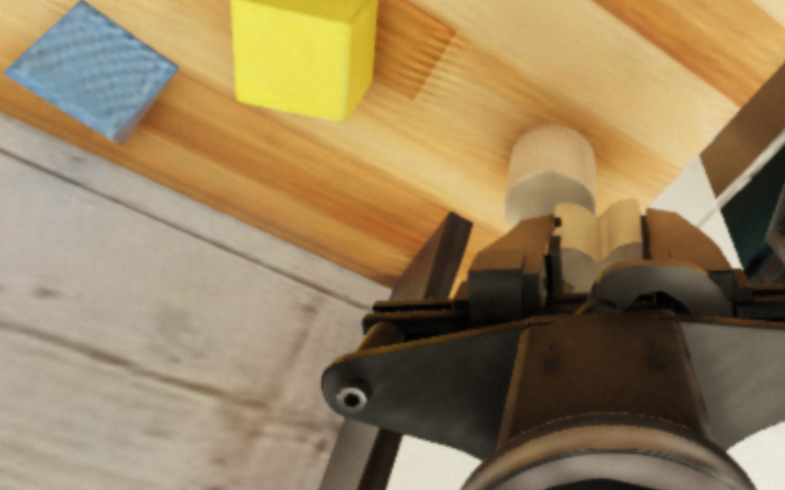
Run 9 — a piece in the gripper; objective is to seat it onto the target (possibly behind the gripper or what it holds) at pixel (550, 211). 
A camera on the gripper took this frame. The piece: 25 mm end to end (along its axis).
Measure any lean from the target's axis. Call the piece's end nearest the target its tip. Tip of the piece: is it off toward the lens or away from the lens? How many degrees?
Away from the lens, 9°
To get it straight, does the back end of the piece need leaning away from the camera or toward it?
Away from the camera
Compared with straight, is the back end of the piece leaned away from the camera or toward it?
Toward the camera
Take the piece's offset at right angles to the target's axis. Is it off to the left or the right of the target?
right
